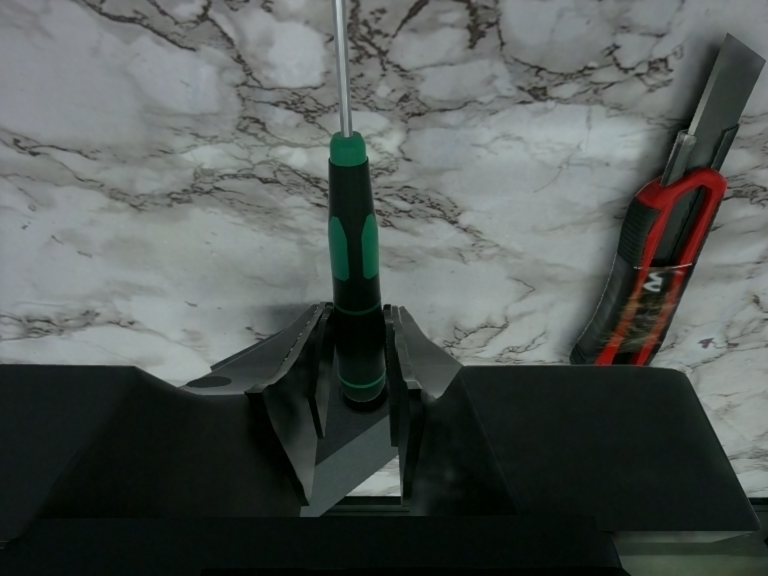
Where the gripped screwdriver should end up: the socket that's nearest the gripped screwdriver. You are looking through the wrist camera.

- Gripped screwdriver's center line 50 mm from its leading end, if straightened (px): [356, 295]
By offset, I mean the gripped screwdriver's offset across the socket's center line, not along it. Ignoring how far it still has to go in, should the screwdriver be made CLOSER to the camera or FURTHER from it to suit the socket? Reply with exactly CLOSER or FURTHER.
FURTHER
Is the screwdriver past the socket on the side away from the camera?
No
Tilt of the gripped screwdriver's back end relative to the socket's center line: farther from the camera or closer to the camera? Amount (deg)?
Farther, 1°
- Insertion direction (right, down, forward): [0.01, 0.76, 0.65]
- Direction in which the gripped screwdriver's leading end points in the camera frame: [0.01, 0.77, 0.64]
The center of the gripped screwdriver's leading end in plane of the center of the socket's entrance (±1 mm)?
No
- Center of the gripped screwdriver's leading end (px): [362, 386]
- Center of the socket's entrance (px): [364, 391]
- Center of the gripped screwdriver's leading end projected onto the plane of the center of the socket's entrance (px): [363, 395]
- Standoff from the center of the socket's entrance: 6.5 mm
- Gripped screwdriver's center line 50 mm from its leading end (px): [356, 294]
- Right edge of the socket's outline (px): [388, 389]
